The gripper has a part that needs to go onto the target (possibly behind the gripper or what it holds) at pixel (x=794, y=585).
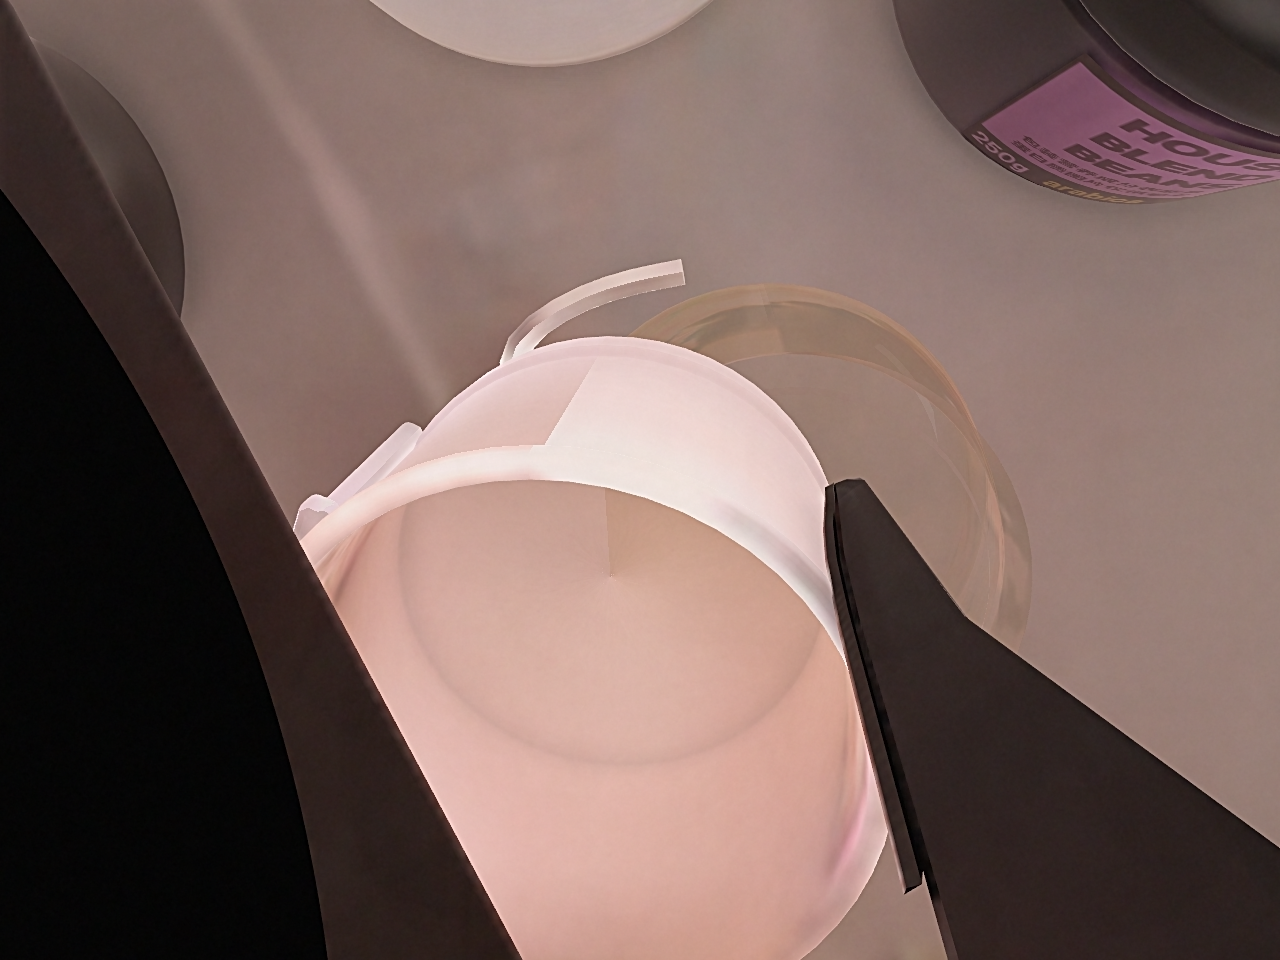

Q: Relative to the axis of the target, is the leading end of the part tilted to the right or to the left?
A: right

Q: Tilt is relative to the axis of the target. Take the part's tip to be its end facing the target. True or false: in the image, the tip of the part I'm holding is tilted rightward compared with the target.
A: True

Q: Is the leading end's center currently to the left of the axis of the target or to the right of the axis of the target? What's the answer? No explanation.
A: left

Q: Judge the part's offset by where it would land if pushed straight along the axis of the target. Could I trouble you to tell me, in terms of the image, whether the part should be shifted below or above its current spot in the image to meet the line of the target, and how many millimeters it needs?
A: Below, 7.9 mm

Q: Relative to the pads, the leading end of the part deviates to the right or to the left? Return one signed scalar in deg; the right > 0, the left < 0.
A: -1

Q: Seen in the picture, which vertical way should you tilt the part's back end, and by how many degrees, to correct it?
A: Up, 11°

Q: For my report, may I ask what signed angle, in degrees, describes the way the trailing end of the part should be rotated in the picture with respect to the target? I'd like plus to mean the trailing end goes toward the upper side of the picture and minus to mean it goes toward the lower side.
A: +11°
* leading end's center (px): (618, 549)
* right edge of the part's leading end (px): (839, 556)
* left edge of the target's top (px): (561, 582)
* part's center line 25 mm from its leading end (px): (594, 633)
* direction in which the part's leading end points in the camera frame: [0.10, -0.35, 0.93]
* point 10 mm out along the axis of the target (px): (800, 604)
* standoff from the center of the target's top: 10.2 mm
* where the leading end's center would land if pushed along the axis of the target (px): (623, 533)
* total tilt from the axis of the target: 11 degrees
